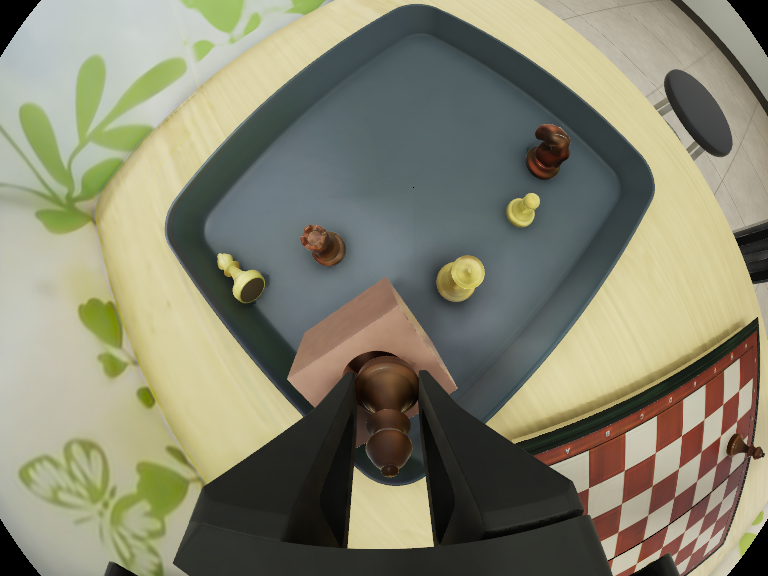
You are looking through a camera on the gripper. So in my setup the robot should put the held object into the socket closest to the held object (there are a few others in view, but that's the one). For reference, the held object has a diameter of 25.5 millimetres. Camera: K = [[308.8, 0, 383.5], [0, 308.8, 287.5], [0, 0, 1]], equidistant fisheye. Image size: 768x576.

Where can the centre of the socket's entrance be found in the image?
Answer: (376, 381)

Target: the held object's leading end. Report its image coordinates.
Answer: (387, 381)

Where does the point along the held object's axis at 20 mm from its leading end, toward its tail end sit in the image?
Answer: (387, 410)

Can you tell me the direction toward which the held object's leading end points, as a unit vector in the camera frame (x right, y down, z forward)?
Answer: [-0.01, -0.24, 0.97]

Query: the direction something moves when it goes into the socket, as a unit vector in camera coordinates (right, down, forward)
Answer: [-0.09, -0.25, 0.96]

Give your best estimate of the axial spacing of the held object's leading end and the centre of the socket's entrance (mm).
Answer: 3.2

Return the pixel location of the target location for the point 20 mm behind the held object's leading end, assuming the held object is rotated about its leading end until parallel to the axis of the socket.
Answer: (392, 411)

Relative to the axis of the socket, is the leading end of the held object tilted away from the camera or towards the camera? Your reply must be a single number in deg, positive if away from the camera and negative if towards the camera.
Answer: 1

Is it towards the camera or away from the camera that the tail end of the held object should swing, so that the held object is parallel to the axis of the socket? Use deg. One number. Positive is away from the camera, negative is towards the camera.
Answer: 1

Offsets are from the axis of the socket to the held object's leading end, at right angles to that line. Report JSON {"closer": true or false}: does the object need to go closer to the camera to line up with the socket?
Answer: {"closer": false}

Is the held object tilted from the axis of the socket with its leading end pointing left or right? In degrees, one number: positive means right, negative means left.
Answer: 4
